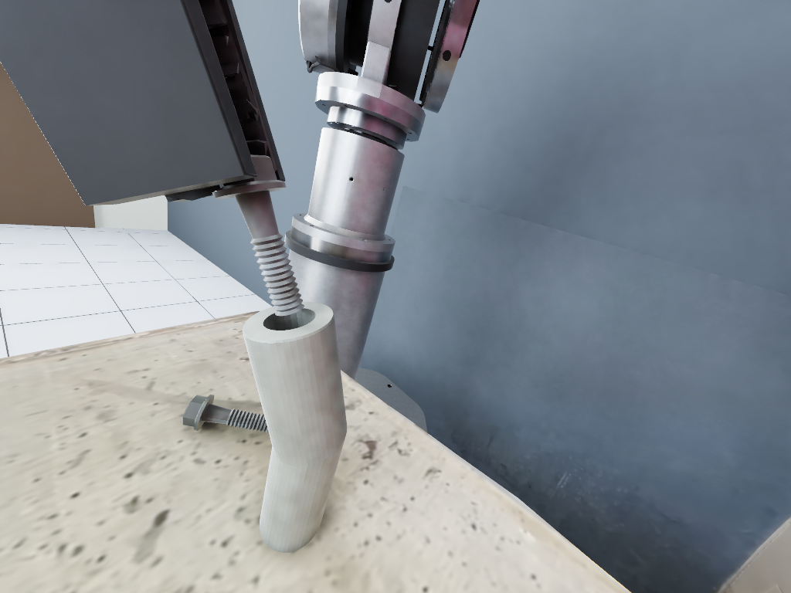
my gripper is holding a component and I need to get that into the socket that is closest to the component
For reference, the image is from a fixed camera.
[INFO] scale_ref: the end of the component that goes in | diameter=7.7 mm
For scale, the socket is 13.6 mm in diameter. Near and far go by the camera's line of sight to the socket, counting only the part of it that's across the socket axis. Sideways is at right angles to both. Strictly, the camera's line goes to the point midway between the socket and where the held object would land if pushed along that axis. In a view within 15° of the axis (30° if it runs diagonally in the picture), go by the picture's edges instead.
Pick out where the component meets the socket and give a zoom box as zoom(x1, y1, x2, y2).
zoom(190, 200, 390, 400)
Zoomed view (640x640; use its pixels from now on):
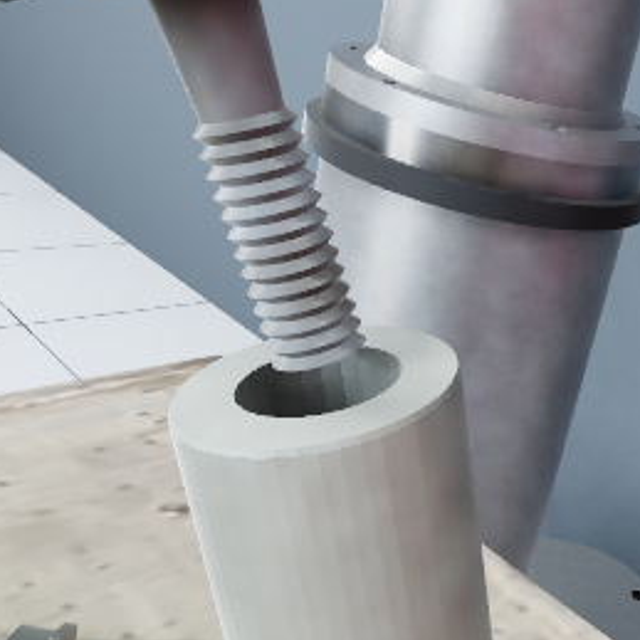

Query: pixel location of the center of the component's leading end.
(319, 350)

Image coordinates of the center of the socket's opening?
(320, 378)

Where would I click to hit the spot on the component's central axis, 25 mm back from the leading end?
(221, 48)

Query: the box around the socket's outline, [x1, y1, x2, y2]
[233, 345, 401, 417]

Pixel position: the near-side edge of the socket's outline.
(326, 414)

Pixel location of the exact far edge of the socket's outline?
(314, 348)

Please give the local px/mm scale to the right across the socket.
12.5

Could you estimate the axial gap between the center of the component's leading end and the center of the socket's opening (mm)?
2.5 mm

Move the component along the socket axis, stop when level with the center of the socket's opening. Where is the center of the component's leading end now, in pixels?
(324, 377)

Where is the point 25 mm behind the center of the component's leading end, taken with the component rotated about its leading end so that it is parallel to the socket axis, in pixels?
(264, 44)

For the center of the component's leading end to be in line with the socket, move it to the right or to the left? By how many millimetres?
left, 0.4 mm

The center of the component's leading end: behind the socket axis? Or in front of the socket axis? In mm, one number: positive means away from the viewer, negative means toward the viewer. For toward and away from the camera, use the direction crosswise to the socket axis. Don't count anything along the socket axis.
0.1

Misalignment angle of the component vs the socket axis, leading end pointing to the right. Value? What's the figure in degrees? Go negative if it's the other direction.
6.9

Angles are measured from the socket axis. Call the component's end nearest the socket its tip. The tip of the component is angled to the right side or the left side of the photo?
It is angled to the right side.

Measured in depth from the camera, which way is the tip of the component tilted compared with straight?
Toward the camera

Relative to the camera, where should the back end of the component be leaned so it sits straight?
Toward the camera
